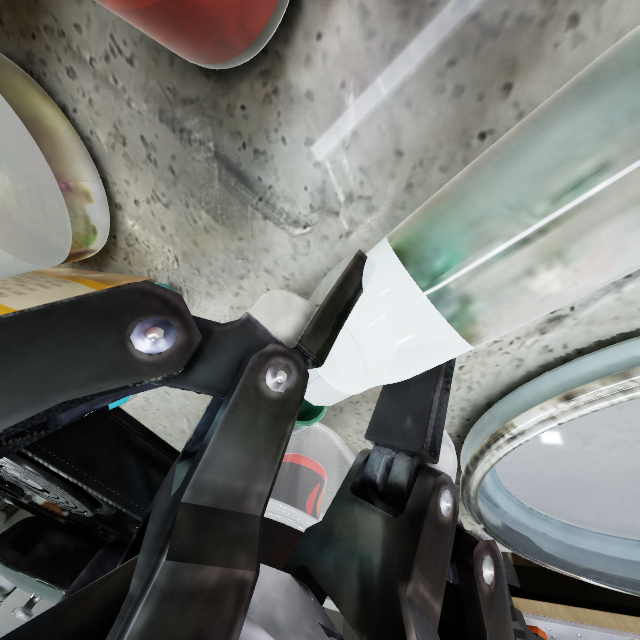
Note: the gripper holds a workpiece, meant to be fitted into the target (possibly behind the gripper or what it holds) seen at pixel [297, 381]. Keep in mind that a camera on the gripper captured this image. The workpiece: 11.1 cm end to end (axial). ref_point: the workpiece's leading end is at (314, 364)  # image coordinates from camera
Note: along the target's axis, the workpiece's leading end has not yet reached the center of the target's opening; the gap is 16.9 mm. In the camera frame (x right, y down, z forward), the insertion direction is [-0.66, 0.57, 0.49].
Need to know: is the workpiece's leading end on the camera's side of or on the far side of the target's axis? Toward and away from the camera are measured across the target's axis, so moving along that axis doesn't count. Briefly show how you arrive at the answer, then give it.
Leading end at (314, 364), target at (297, 381)
Gap along the axis ≈ 16.9 mm
Pushed straight in, it lands at (291, 381)
Its miss has a component of 5.5 px towards the camera
Scale that way ≈ 1.48 px/mm
Offset = 5.5 / 1.48 = 3.7 mm
So: Camera's side
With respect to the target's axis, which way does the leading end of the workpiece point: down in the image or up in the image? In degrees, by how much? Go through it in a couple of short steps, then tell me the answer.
Leading end at (314, 364)
50 mm back along its center line: (414, 296)
If it were straight, that would be at (413, 293)
The difference has a component of 3.2 px down in the image
At about 3.14 px/mm, that's 3.2 / 3.14 = 1.0 mm
Its back end leans asin(1.0 / 50) = 1° that way, so its leading end points up in the image
So: Up, 1°
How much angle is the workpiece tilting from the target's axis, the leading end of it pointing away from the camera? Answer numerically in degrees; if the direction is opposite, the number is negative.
2
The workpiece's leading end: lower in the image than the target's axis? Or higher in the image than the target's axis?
Higher
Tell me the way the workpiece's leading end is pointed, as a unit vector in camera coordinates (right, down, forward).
[-0.66, 0.55, 0.52]
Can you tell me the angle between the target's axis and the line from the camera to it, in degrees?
47°
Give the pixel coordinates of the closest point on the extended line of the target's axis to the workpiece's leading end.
(320, 365)
